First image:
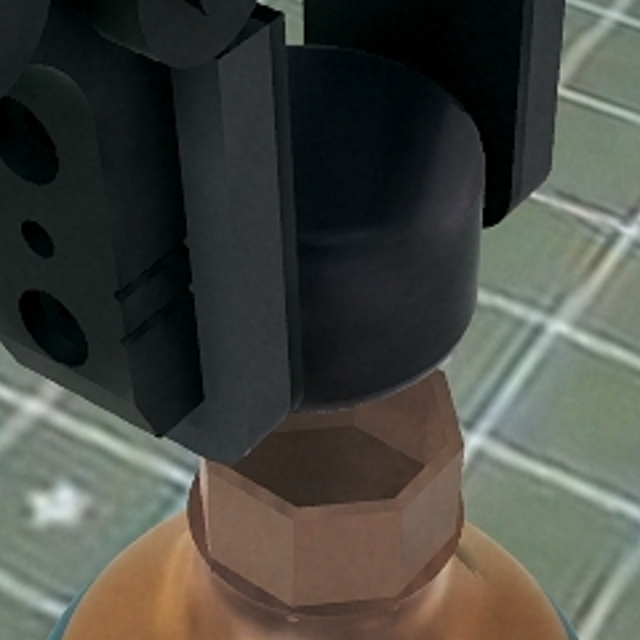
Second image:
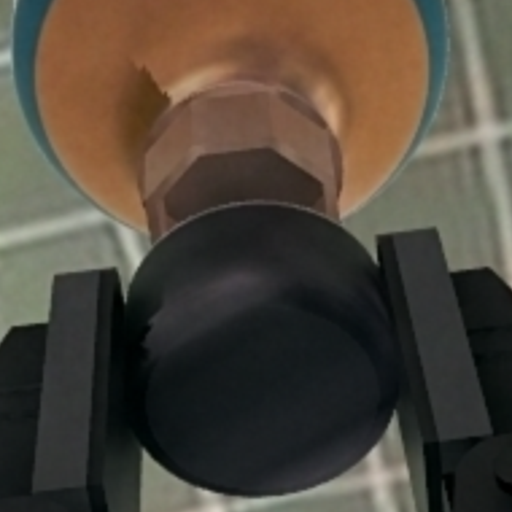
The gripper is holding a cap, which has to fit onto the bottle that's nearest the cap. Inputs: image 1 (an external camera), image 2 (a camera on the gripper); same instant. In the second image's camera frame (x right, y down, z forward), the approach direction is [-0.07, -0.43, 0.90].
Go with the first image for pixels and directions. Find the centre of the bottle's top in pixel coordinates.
(329, 419)

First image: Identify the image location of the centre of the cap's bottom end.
(302, 305)

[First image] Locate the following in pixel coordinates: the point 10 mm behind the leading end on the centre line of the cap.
(299, 211)

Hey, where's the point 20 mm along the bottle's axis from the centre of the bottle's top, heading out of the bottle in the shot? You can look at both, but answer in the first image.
(336, 251)

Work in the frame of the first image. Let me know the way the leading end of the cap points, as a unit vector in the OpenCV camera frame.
[-0.02, 0.74, 0.67]

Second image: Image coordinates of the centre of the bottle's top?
(245, 224)

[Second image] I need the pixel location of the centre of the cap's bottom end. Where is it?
(255, 301)

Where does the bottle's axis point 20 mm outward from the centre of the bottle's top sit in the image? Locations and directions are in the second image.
(252, 316)

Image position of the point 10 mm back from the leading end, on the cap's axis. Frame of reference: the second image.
(259, 356)

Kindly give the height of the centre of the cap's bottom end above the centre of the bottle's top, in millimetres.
12.4

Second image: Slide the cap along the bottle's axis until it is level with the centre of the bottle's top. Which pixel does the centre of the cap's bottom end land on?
(251, 245)

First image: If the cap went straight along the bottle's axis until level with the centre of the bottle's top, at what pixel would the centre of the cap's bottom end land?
(299, 406)

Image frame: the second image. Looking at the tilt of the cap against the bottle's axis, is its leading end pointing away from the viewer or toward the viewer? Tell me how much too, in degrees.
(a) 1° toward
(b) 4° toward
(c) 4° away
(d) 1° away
b

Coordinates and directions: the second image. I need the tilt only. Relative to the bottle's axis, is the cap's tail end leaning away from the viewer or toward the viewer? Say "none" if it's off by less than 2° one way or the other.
Away

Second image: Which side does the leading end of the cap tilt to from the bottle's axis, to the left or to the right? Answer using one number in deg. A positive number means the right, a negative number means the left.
0

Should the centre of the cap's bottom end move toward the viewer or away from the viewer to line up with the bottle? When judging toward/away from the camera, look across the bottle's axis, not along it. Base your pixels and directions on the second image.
Toward

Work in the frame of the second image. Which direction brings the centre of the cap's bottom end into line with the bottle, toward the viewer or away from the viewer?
Toward
